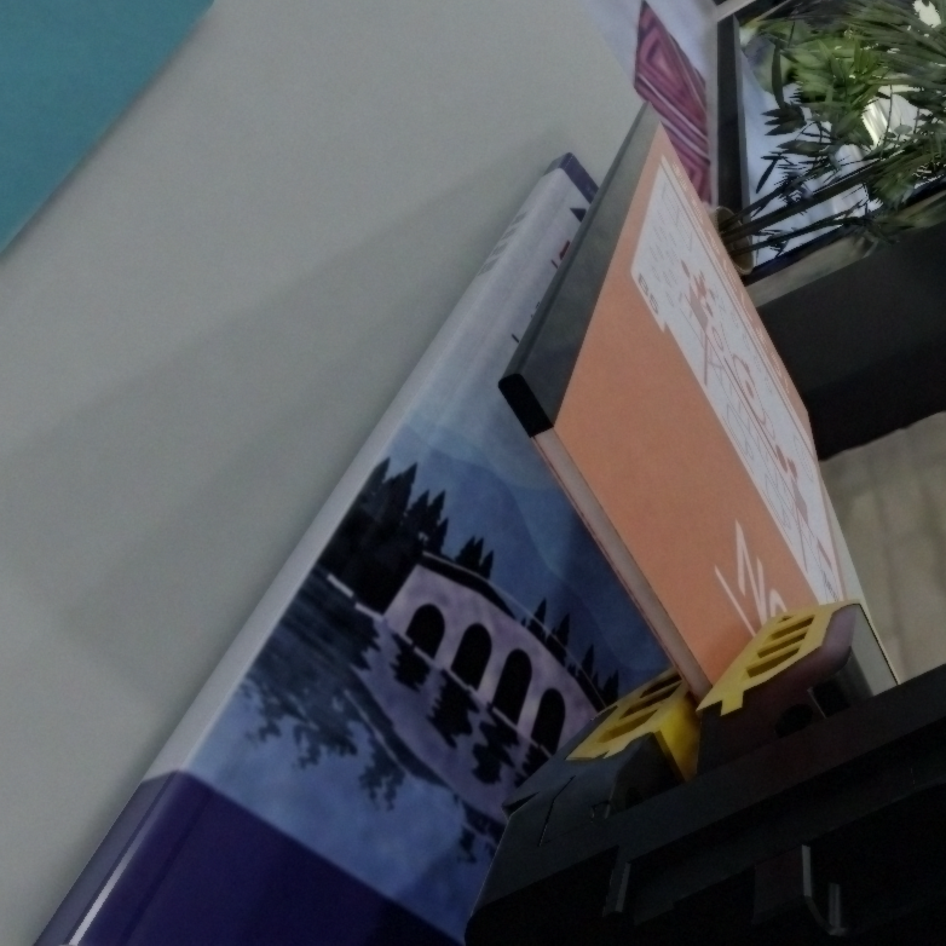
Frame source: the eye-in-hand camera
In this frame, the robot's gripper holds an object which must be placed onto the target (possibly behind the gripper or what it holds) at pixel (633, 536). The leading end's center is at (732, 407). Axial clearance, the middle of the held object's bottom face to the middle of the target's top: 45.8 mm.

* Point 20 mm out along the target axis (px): (683, 516)
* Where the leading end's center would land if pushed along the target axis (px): (622, 454)

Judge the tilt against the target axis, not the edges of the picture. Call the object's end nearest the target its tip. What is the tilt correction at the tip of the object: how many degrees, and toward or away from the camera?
13° away from the camera

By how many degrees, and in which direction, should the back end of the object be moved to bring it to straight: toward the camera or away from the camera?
13°, toward the camera

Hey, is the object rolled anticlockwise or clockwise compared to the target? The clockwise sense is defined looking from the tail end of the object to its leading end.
Clockwise

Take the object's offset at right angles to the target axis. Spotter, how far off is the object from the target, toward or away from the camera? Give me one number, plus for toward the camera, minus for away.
-8 mm

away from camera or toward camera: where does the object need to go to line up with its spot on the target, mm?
toward camera, 8 mm

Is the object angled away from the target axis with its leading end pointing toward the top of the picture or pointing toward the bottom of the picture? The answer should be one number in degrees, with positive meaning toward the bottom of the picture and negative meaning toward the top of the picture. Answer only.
2

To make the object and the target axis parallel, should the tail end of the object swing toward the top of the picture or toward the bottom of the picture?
Down

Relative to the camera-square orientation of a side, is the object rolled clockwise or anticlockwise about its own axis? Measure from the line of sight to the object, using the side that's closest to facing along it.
Anticlockwise
